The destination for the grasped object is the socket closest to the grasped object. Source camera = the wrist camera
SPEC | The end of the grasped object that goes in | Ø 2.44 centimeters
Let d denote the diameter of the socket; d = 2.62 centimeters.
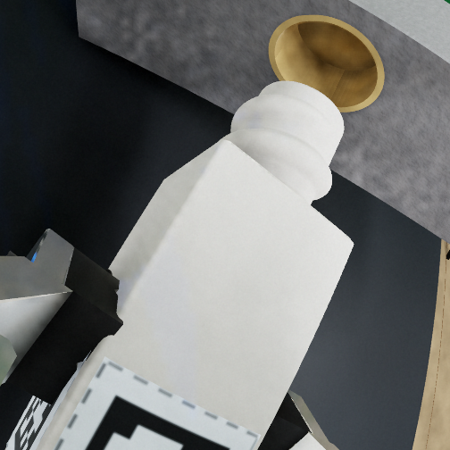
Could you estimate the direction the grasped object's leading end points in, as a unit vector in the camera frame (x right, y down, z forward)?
[0.46, -0.82, 0.33]
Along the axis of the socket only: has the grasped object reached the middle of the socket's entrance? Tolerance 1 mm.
no
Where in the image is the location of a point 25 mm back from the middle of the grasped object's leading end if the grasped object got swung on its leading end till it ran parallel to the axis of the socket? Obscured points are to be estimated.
(253, 202)
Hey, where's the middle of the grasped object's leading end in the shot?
(301, 114)
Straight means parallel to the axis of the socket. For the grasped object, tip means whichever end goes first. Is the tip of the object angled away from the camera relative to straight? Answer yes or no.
no
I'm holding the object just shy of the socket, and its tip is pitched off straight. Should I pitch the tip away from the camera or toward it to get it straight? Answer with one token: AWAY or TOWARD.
AWAY
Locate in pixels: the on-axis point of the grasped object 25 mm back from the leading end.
(252, 206)
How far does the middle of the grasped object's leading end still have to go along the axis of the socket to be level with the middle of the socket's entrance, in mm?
16.9 mm
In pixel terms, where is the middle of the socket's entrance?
(324, 66)
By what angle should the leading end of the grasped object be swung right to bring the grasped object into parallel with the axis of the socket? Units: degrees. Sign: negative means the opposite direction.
0
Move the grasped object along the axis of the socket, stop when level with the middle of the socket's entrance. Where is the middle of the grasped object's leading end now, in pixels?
(325, 68)
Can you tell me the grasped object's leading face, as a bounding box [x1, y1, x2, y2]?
[260, 79, 345, 144]
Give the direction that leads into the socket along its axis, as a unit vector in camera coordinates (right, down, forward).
[0.45, -0.80, 0.40]
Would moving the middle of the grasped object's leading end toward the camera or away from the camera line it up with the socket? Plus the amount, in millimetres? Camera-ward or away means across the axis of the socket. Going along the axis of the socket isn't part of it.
toward, 0.5 mm
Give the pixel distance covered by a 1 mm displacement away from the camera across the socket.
3.0
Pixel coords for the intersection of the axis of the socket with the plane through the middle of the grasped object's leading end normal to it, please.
(300, 111)
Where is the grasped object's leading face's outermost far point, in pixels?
(289, 136)
